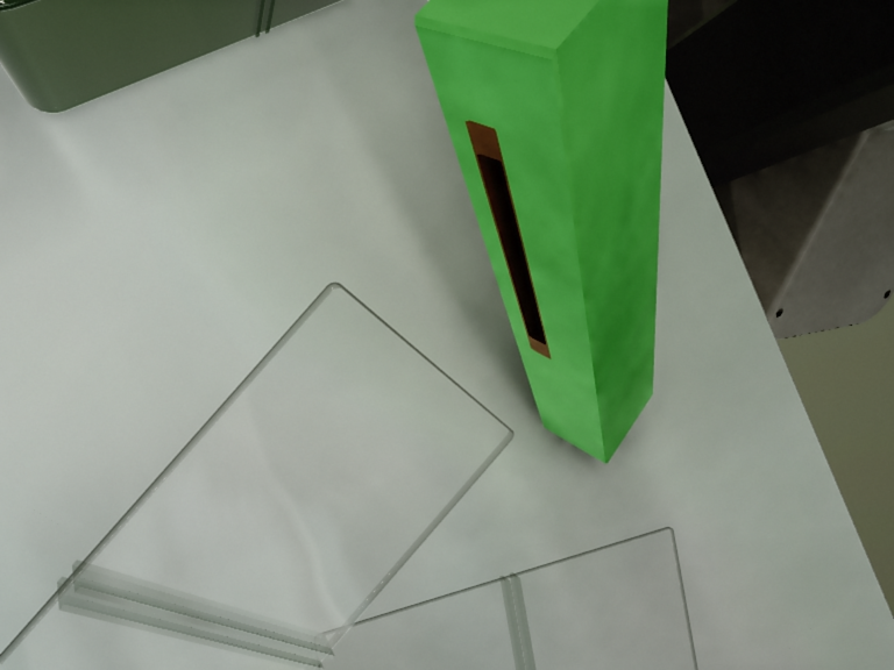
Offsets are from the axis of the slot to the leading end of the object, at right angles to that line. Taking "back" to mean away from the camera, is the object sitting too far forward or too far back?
too far forward
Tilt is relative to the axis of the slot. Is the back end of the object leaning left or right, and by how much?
Left, 2.9°
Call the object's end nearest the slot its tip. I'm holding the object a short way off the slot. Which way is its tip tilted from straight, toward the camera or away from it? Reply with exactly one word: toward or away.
toward
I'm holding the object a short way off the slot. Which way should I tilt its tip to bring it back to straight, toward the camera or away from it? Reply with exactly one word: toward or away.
away
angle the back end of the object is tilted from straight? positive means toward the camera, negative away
-14.4°
